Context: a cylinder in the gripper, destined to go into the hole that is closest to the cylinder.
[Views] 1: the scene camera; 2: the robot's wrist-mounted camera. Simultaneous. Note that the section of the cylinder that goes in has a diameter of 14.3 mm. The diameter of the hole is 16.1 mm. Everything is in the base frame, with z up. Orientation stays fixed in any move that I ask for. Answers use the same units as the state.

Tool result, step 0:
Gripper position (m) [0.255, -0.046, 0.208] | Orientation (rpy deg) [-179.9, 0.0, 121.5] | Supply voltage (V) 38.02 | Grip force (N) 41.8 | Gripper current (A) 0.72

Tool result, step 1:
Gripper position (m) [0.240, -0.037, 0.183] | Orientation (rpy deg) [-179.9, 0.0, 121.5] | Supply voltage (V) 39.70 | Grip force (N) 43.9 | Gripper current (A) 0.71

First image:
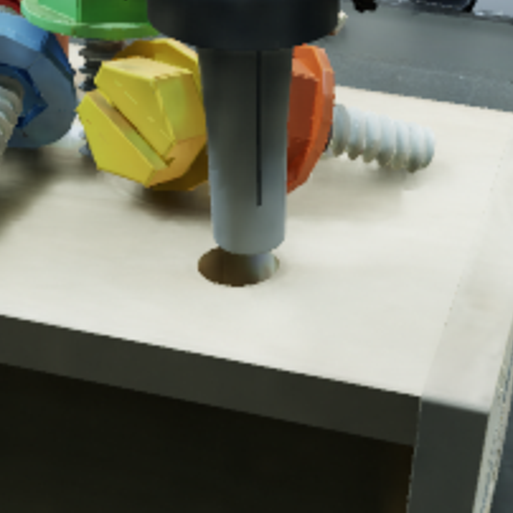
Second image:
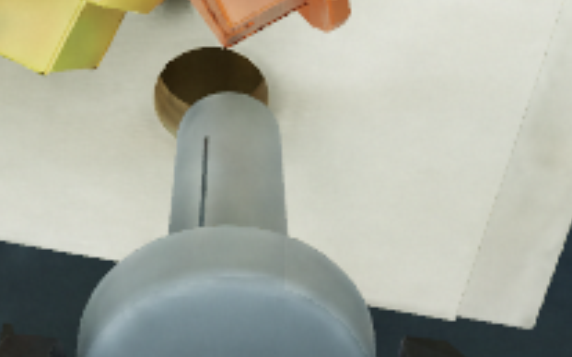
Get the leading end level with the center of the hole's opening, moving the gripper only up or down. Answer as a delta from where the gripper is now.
[0.000, 0.000, -0.008]
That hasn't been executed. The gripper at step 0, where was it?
[0.255, -0.046, 0.208]
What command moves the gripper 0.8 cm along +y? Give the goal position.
[0.240, -0.029, 0.183]
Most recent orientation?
[-179.9, 0.0, 121.5]
